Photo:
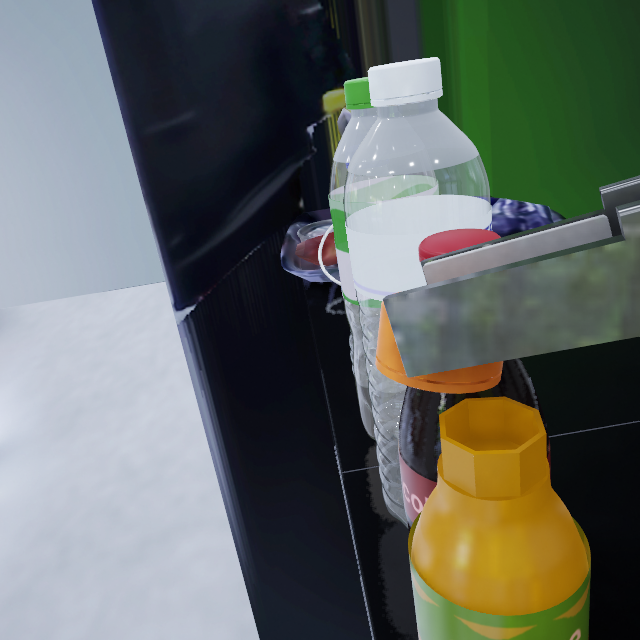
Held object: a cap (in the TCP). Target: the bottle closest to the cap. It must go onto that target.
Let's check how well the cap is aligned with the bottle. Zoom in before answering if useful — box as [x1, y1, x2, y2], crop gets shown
[260, 230, 640, 610]
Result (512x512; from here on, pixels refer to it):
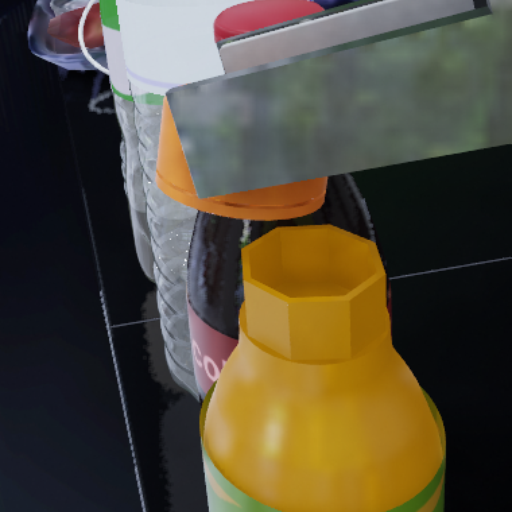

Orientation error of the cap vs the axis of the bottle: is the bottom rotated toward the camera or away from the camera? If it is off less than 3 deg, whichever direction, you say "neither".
toward

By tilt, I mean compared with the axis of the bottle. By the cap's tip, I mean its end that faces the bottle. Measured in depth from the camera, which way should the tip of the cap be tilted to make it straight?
Away from the camera

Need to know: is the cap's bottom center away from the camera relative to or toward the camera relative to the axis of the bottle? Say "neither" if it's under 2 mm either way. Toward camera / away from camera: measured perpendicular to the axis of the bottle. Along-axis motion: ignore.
away

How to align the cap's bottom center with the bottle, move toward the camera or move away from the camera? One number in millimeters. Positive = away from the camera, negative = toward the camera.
-8.8

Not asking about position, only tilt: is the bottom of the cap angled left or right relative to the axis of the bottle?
left

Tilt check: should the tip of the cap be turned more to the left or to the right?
right

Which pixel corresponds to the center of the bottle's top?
(310,260)

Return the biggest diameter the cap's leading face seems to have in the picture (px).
170 px

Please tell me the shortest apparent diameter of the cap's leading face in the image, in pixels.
59 px

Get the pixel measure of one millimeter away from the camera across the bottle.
3.0

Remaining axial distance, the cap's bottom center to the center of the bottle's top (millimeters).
11.3 mm

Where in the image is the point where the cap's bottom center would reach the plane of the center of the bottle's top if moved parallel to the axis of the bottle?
(242,237)
